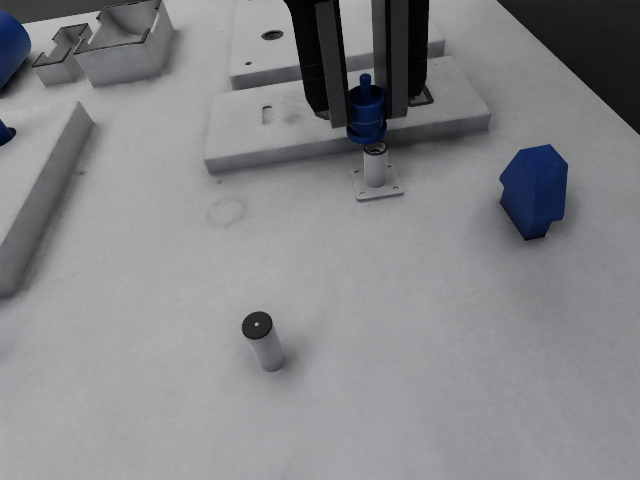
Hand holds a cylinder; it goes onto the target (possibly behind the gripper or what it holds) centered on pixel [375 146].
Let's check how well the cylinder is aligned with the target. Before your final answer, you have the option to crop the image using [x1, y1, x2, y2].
[320, 50, 440, 170]
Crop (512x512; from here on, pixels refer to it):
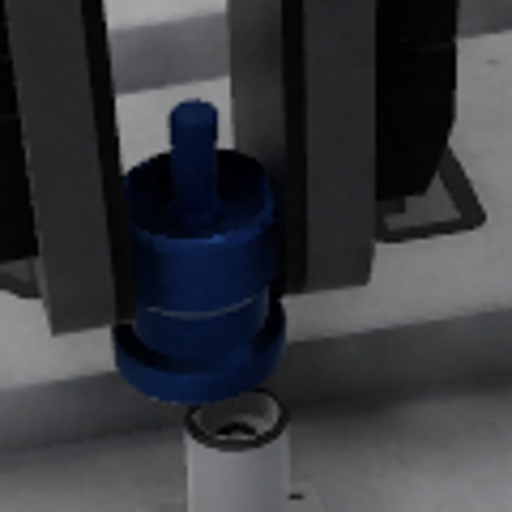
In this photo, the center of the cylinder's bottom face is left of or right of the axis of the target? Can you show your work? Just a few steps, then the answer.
Leading end at [199, 351], target at [236, 413]
Gap along the axis ≈ 1.0 mm
Pushed straight on, it lands at [199, 361]
Its miss has a component of 35.5 px left
Scale that way ≈ 12.15 px/mm
Offset = 35.5 / 12.15 = 2.9 mm
Answer: Left
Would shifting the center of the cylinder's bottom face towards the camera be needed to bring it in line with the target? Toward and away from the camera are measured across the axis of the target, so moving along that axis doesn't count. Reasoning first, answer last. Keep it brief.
Leading end at [199, 351], target at [236, 413]
Gap along the axis ≈ 1.0 mm
Pushed straight on, it lands at [199, 361]
Its miss has a component of 53.3 px away from the camera
Scale that way ≈ 7.35 px/mm
Offset = 53.3 / 7.35 = 7.3 mm
Answer: Yes
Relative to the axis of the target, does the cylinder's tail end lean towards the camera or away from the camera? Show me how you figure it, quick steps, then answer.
Leading end at [199, 351]
20 mm back along its center line: [194, 138]
If it were straight, that would be at [191, 128]
The difference has a component of 9.6 px towards the camera
At about 6.88 px/mm, that's 9.6 / 6.88 = 1.4 mm
Its tail end leans asin(1.4 / 20) = 4° that way, so its leading end points away from the camera
Answer: Towards
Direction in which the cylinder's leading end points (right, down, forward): [0.11, 0.59, 0.80]
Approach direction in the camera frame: [0.12, 0.64, 0.76]
